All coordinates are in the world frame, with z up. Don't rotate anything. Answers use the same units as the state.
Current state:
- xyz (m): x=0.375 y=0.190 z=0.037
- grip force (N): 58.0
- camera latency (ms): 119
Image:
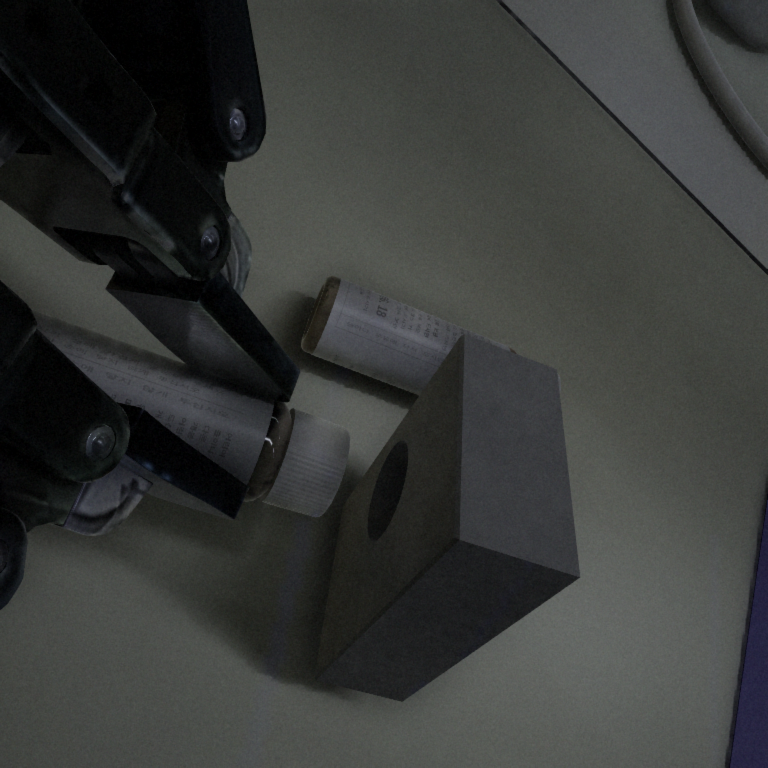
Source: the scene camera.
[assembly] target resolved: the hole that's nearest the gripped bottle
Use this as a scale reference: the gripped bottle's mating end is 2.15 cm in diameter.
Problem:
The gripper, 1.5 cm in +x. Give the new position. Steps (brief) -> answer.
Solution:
Now at x=0.375 y=0.190 z=0.037
Move by x=0.015 y=0.000 z=0.000
x: 0.375 + 0.015 = 0.390
y: 0.190 + 0.000 = 0.190
z: 0.037 + 0.000 = 0.037
So: x=0.390 y=0.190 z=0.037
